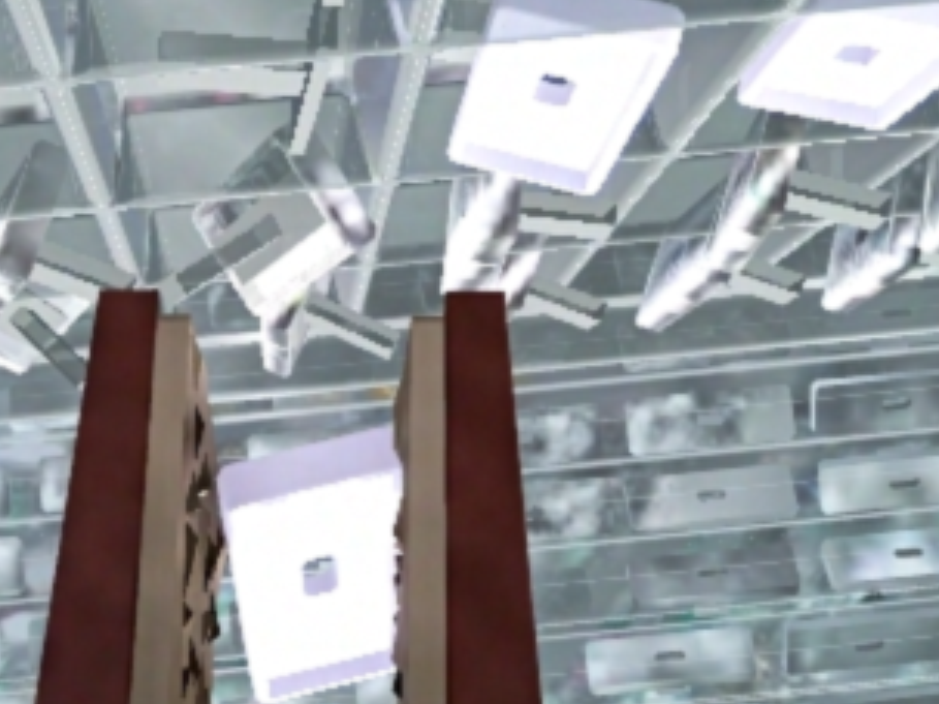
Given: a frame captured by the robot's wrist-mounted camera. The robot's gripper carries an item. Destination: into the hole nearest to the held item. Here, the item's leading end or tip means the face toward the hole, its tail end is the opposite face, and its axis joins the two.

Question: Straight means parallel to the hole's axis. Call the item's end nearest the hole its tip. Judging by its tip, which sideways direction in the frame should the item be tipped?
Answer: Right
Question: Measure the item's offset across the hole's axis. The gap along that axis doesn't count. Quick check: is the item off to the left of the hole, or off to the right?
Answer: It's off to the right.
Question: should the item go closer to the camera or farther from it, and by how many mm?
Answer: closer to the camera, 2 mm
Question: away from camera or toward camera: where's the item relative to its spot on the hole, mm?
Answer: away from camera, 2 mm
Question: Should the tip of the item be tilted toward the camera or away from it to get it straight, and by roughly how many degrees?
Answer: Toward the camera, 22°
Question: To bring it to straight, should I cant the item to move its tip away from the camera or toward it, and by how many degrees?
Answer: Tip toward the camera, 22°
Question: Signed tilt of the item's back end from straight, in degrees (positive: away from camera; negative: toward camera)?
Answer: -22°
